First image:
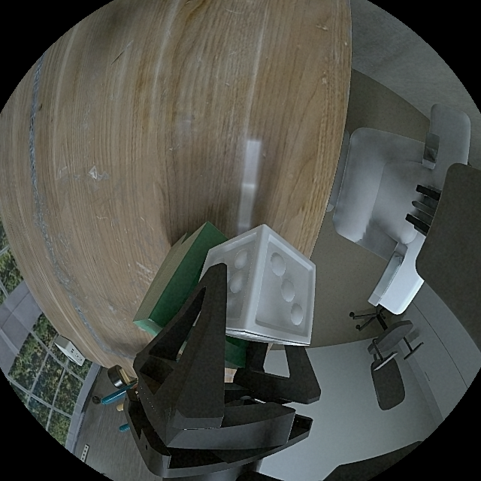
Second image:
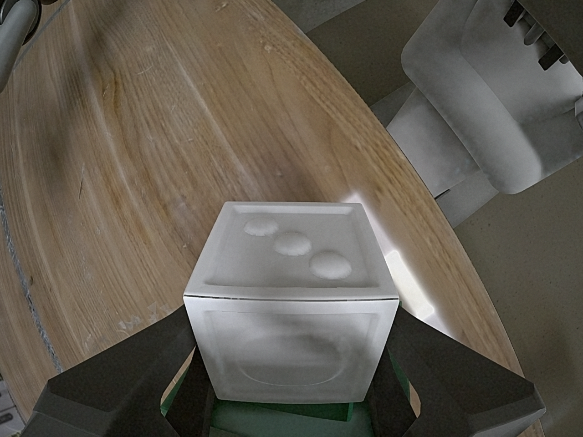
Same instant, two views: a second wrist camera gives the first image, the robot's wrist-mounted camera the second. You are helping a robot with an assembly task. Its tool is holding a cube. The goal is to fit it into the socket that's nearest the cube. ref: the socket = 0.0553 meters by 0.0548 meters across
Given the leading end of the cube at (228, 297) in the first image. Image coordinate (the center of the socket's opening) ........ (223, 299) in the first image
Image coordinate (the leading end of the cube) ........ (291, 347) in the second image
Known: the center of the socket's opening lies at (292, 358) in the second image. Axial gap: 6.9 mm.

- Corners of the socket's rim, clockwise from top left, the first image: (209, 251), (256, 288), (239, 347), (177, 312)
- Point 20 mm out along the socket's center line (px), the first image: (241, 294)
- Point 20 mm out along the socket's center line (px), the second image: (292, 324)
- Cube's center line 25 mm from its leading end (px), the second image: (291, 305)
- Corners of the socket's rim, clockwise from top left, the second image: (253, 311), (361, 325), (350, 422), (206, 392)
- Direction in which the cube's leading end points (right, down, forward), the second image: [-0.01, 0.88, 0.48]
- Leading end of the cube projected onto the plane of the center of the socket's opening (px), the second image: (291, 358)
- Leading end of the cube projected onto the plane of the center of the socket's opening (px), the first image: (223, 299)
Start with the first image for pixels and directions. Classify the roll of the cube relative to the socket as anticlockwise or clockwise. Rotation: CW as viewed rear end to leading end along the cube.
Anticlockwise
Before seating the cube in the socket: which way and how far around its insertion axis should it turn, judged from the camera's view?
clockwise 13°
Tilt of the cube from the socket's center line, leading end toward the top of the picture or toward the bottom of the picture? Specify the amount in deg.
7° up
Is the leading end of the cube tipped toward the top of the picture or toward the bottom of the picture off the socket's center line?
Up
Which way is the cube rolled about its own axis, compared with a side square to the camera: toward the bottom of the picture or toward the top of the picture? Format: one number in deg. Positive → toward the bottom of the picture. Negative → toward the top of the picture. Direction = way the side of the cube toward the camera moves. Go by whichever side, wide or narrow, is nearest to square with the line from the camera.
-23
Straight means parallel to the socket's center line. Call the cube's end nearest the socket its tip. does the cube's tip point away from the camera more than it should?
yes
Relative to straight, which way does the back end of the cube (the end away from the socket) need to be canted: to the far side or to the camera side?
Far side
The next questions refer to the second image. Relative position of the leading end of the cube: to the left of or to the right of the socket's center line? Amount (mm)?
1 mm left
